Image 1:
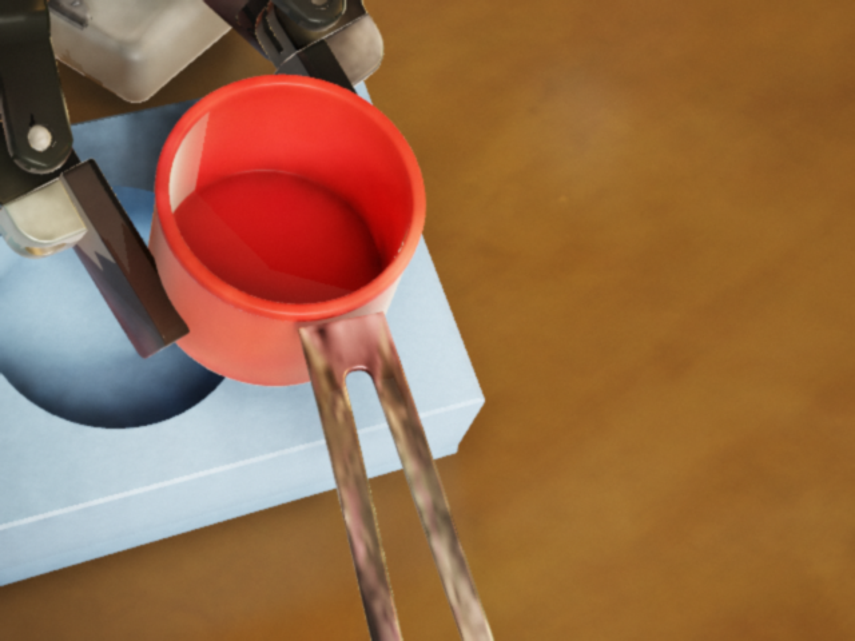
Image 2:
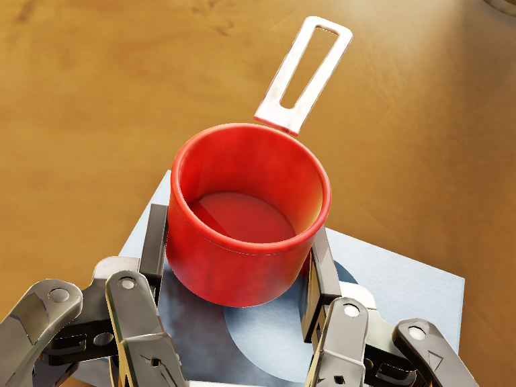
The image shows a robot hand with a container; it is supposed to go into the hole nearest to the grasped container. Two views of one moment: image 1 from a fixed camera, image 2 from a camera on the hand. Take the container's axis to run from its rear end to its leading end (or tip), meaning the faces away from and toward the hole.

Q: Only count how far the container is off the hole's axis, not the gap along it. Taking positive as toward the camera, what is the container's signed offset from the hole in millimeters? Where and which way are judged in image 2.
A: -7 mm
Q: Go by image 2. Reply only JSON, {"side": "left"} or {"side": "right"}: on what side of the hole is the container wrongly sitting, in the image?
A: {"side": "left"}
